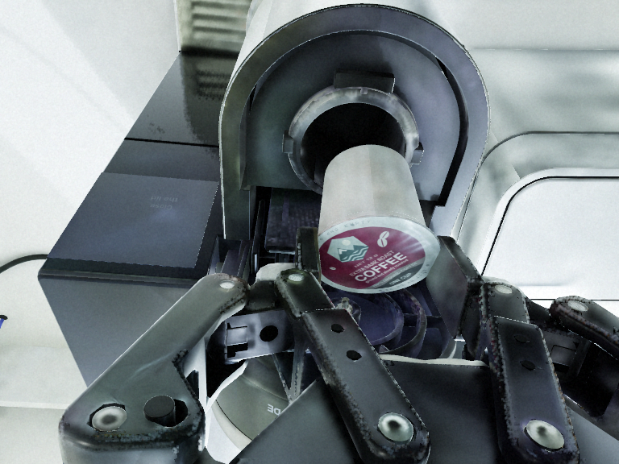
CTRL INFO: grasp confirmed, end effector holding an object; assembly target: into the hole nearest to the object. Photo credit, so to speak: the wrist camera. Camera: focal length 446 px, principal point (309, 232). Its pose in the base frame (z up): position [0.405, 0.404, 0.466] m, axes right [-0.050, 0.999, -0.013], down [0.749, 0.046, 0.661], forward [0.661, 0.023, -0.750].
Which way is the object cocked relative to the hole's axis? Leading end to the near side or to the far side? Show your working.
If it were straight, the object would be seen about 35° from end-on
It's seen about 44° from end-on
Its rear end leans 44 - 35 = 9° to the far side, so its leading end points to the near side
So: Near side
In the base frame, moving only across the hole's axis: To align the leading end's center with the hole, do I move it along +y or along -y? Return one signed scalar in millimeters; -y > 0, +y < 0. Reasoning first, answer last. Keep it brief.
Move right ≈ -4.6 mm, along [-0.23, 0.97, 0.00]
Move to the far side ≈ -9.6 mm, along [0.97, 0.23, 0.00]
y: -4.6 × 0.97 + -9.6 × 0.23 = -6.7 mm
So: 6.7
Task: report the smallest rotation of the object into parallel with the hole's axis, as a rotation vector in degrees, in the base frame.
[0, -10, 0]
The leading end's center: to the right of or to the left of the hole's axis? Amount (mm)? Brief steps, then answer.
Leading end at (366, 176), hole at (353, 152)
Gap along the axis ≈ 5.9 mm
Pushed straight in, it lands at (365, 169)
Its miss has a component of 10.4 px right
Scale that way ≈ 2.27 px/mm
Offset = 10.4 / 2.27 = 4.6 mm
So: Right, 4.6 mm
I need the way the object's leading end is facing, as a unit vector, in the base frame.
[-0.17, 0.00, -0.99]
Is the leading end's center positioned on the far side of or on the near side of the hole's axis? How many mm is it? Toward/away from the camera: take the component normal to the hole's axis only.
Far side, 9.6 mm
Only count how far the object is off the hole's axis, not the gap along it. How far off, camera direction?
9.6 mm too far from the camera.
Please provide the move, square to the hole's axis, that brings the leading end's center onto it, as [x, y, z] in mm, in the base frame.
[-8.2, -6.7, 0.0]
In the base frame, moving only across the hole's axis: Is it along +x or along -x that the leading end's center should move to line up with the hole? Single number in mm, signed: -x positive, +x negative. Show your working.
Move right ≈ -4.6 mm, along [-0.23, 0.97, 0.00]
Move to the far side ≈ -9.6 mm, along [0.97, 0.23, 0.00]
x: -4.6 × -0.23 + -9.6 × 0.97 = -8.3 mm
So: 8.3
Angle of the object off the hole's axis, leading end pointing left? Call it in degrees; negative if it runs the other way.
-2
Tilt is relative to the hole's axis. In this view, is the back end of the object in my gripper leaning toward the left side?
Yes
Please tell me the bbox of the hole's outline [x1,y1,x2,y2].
[301, 103, 406, 194]
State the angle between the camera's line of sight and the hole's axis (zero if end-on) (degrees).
32°
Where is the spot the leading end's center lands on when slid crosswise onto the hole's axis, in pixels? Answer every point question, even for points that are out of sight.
(353, 159)
